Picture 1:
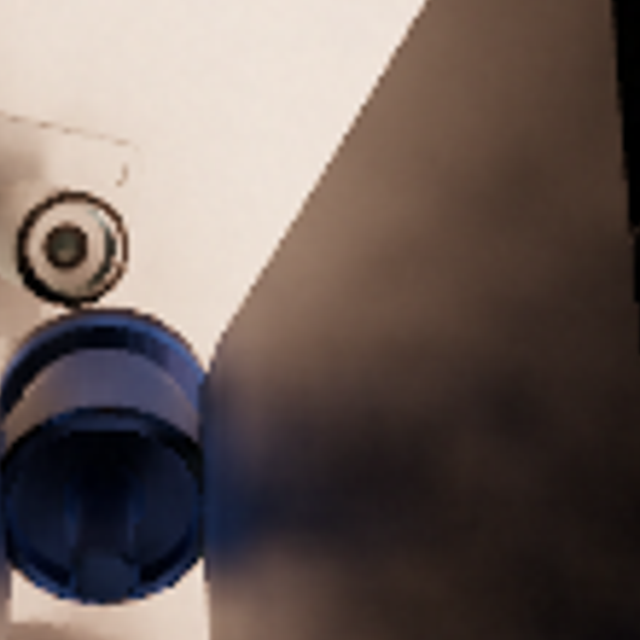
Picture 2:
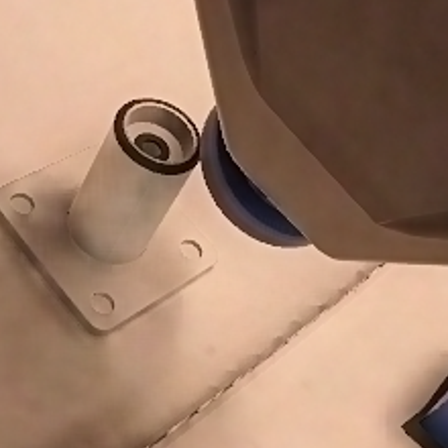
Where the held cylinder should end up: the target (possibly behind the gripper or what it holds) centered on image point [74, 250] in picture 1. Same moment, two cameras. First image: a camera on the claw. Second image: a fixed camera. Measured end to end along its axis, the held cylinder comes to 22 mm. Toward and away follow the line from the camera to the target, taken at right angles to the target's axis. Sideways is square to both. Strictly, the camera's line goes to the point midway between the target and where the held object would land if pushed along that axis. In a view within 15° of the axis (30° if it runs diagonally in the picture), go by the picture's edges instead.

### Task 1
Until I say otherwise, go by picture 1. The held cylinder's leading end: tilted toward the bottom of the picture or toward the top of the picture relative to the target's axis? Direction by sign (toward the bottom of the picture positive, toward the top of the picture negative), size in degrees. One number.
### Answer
-19
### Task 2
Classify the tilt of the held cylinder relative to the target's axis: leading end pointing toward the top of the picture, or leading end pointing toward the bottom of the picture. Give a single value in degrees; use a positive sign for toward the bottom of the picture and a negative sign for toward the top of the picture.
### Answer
-19
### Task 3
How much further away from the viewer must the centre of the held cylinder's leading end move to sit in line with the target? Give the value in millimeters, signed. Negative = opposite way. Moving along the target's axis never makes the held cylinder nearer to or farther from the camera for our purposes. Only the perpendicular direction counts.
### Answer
-5.6
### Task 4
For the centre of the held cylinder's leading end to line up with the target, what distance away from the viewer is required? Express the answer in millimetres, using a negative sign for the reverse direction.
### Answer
-5.6
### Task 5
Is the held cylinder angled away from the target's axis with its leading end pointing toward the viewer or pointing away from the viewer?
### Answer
away
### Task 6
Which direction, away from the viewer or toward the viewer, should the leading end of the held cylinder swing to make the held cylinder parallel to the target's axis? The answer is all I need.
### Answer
toward
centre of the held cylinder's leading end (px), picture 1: [102, 402]
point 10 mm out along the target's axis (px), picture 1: [115, 265]
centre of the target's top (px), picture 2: [160, 132]
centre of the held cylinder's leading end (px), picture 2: [278, 164]
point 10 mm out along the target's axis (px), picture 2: [203, 56]
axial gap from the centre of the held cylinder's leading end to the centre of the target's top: 5.2 mm
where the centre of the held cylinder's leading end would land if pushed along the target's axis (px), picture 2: [253, 200]
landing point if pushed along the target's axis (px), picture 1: [82, 387]
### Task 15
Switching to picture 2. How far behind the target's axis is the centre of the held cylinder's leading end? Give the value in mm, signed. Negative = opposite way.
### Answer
-0.9
